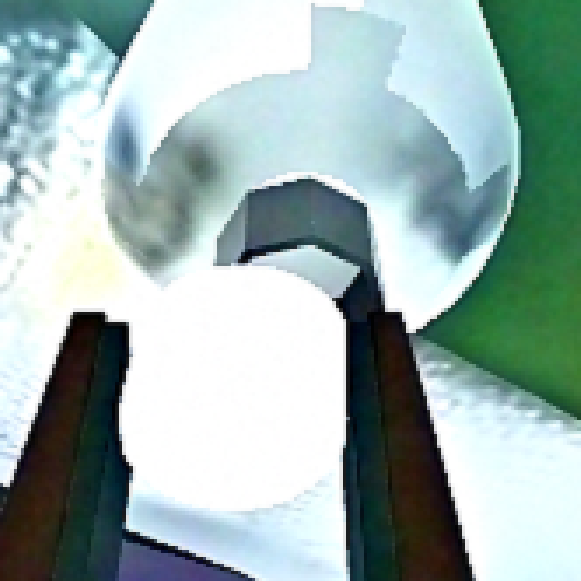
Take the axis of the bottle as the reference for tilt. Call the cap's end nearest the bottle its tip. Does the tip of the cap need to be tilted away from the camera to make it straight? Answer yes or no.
yes
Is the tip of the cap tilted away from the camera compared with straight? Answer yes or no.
no
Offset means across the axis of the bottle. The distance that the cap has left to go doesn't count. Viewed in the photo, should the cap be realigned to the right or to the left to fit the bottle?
Right
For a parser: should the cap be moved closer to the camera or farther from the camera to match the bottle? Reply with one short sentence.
It should be moved closer to the camera.
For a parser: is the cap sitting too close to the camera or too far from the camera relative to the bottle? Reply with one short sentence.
It is too far from the camera.
